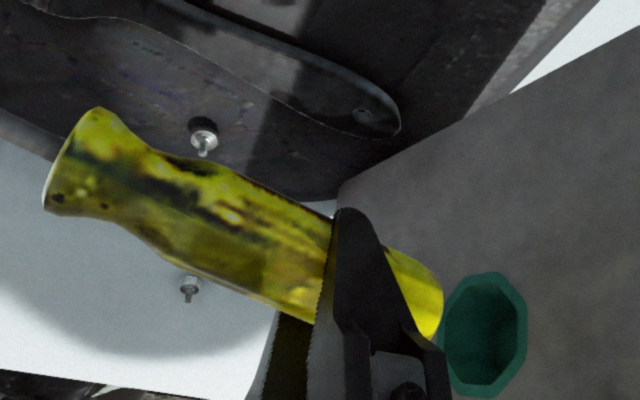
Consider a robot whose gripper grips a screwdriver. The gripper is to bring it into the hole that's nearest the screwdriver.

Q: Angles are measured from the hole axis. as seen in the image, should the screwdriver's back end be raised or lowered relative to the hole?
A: it should be lowered.
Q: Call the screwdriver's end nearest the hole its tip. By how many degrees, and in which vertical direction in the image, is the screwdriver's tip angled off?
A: 8.9° down
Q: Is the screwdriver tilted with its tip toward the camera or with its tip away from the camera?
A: It's tilted 6.6° with its tip toward the camera.
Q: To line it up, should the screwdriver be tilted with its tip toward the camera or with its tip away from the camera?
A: Tilt it 6.6° with its tip away from the camera.
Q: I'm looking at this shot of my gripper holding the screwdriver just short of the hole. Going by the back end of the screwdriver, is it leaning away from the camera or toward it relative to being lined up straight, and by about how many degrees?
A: Away from the camera, 6.6°
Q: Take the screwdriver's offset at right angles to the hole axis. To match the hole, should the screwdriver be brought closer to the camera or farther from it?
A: Farther
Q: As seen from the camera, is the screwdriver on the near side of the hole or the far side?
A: near
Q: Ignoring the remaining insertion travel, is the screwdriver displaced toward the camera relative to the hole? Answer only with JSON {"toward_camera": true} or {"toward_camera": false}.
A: {"toward_camera": true}
